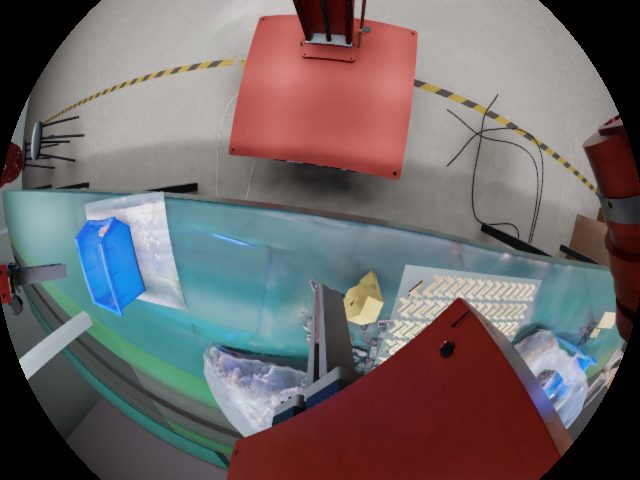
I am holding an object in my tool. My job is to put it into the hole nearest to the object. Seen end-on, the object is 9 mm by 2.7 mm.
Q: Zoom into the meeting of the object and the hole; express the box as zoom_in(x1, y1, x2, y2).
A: zoom_in(310, 250, 410, 350)
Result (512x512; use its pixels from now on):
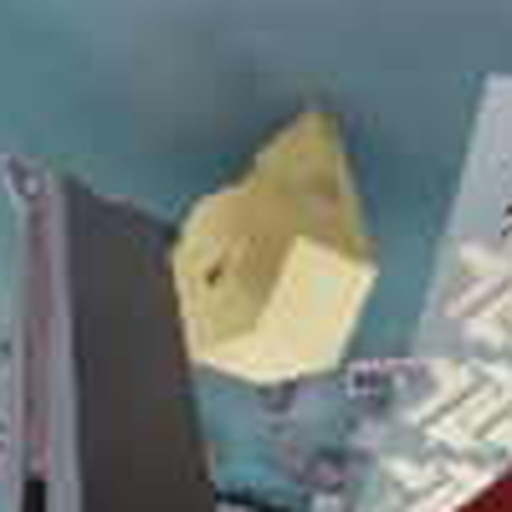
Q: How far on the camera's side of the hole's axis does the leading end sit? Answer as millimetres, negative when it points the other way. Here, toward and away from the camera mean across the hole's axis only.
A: 1.8
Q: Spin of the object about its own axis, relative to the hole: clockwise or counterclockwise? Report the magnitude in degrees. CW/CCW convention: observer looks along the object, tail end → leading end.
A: Unclear from this view: probably between 22° clockwise and 16° counterclockwise. A closer look or another angle would help.
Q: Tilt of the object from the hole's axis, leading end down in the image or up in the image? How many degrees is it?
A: Can't tell exactly from this view: probably between 16° up and 14° down. A closer look or another angle would help.
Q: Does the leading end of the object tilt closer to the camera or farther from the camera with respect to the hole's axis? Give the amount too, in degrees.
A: Can't tell exactly from this view: probably between 16° closer and 13° farther. A closer look or another angle would help.
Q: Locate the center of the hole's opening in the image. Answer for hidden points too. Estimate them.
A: [224, 263]
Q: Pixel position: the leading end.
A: [162, 251]
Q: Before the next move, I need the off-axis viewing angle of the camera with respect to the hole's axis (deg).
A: 53°
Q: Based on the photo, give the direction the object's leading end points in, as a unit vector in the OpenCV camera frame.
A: [0.80, 0.45, 0.40]
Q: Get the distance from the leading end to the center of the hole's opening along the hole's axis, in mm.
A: 14.3 mm
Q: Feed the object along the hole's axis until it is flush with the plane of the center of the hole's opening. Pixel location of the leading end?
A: [226, 277]
